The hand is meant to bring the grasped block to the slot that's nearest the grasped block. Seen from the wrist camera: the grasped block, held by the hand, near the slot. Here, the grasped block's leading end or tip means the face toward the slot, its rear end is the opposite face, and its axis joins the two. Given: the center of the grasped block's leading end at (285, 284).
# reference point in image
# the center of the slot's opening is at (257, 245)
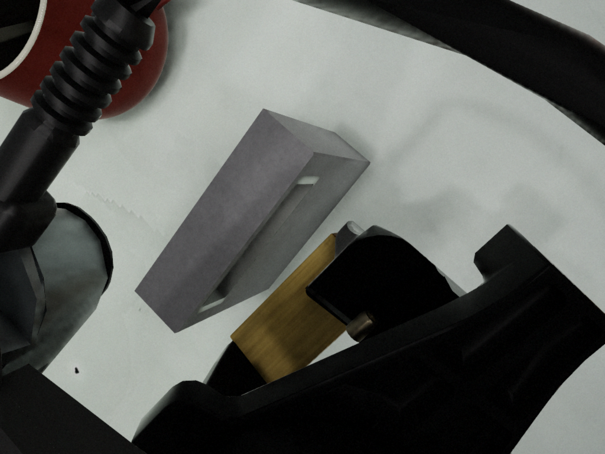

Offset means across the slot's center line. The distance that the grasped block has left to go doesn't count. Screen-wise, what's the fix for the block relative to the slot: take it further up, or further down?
Take it further up on the screen.
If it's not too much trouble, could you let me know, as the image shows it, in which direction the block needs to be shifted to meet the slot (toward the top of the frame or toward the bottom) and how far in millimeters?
Toward the top of the frame, 3.1 mm
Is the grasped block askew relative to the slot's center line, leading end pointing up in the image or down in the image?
Up
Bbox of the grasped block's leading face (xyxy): [228, 230, 344, 336]
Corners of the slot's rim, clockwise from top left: (296, 184), (314, 184), (225, 297), (201, 307)
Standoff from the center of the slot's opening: 18.1 mm
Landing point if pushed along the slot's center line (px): (252, 251)
